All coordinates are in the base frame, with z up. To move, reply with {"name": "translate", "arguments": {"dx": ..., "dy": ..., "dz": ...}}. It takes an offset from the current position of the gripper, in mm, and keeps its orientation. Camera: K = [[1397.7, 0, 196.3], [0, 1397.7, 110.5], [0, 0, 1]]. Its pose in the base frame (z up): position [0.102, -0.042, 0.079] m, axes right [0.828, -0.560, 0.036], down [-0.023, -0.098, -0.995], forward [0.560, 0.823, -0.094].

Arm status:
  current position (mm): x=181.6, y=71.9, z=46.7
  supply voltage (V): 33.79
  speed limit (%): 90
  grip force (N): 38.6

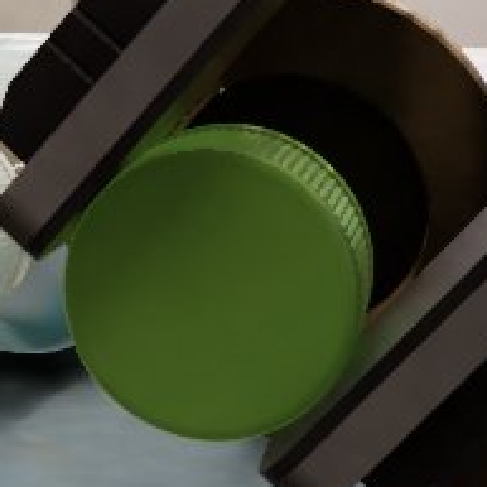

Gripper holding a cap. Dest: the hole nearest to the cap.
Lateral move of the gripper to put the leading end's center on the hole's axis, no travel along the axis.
{"name": "translate", "arguments": {"dx": 3.6, "dy": -3.5, "dz": 4.8}}
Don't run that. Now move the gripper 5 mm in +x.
{"name": "translate", "arguments": {"dx": 5.0, "dy": 0.0, "dz": 0.0}}
